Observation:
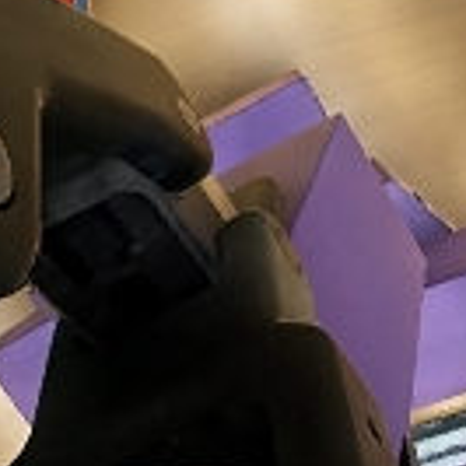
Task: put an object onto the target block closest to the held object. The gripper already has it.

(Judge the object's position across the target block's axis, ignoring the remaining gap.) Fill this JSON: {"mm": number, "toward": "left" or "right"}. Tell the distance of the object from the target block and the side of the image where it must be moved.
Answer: {"mm": 2.6, "toward": "left"}

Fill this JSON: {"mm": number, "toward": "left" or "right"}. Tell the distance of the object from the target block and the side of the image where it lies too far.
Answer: {"mm": 2.6, "toward": "right"}

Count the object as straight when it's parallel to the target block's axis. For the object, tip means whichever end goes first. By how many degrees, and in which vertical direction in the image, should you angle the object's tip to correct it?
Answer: 11° down

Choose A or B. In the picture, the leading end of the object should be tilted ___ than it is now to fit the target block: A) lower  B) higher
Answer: A

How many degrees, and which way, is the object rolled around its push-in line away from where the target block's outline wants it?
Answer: 2° counterclockwise.

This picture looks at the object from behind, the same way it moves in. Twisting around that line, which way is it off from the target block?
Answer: Counterclockwise.

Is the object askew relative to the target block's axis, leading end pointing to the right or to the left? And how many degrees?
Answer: Right, 14°

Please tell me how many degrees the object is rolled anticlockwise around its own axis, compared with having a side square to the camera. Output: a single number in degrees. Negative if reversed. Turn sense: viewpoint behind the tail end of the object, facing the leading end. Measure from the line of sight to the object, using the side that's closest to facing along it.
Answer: -33

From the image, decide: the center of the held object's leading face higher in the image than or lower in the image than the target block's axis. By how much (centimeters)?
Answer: Higher, 0.12 cm
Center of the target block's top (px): (227, 185)
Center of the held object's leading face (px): (233, 258)
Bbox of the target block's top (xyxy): [94, 72, 362, 290]
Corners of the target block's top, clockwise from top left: (94, 191), (305, 72), (362, 178), (155, 290)
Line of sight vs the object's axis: 32°
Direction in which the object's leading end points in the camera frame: [0.25, -0.43, 0.87]

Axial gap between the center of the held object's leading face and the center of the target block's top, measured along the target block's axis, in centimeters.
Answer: Can't tell exactly from nearly end-on: roughly 7.30 to 9.90 cm. A look from the side would help.
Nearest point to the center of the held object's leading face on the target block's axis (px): (221, 263)
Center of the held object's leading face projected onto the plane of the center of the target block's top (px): (235, 181)
